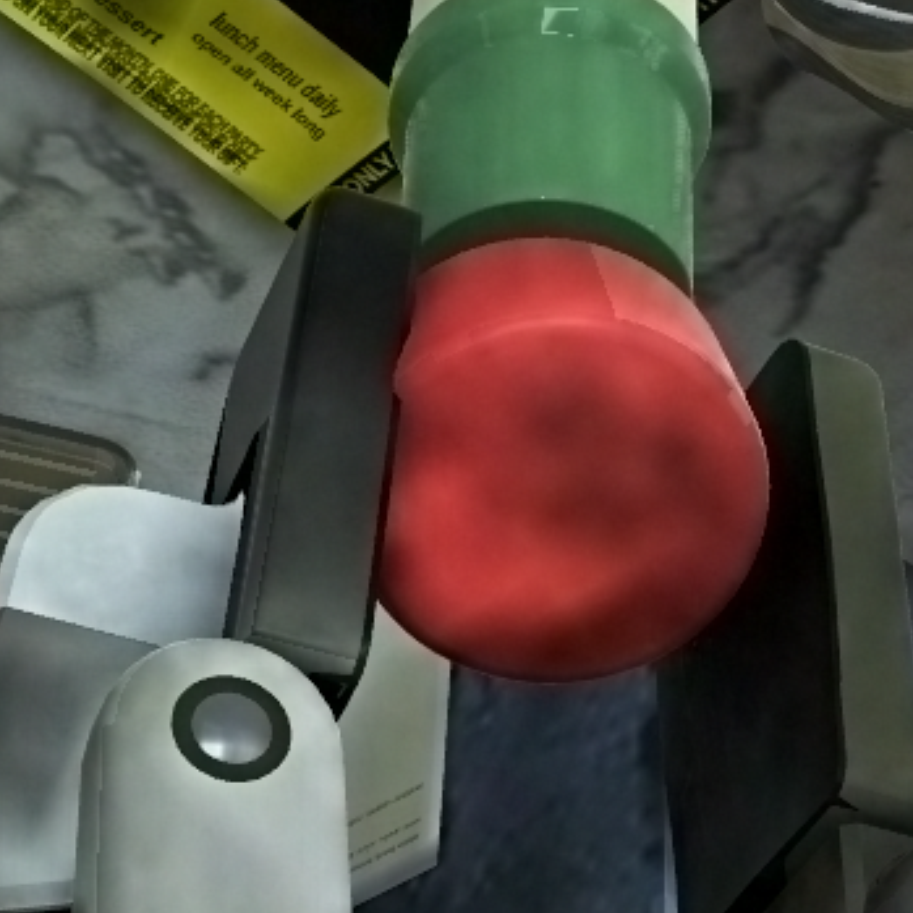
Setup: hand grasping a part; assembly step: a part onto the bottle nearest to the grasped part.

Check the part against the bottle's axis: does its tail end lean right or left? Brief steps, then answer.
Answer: Leading end at [538, 418]
10 mm back along its center line: [555, 488]
If it were straight, that would be at [536, 540]
The difference has a component of 17.5 px right
At about 16.06 px/mm, that's 17.5 / 16.06 = 1.1 mm
Its tail end leans asin(1.1 / 10) = 6° that way, so its leading end points left
Answer: right

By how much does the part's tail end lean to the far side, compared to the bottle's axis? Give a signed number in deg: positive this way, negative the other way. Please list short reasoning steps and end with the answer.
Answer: If it were straight, the part would be seen about 50° from end-on
It's seen about 26° from end-on
Its tail end leans 50 - 26 = 24° to the near side, so its leading end points to the far side
Answer: -24
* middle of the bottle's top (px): [544, 307]
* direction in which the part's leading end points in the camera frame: [-0.09, -0.37, 0.92]
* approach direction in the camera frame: [0.02, -0.72, 0.69]
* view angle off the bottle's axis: 47°
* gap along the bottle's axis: 10.3 mm
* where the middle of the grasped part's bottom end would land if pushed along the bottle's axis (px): [540, 304]
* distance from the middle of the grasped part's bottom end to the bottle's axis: 0.4 mm
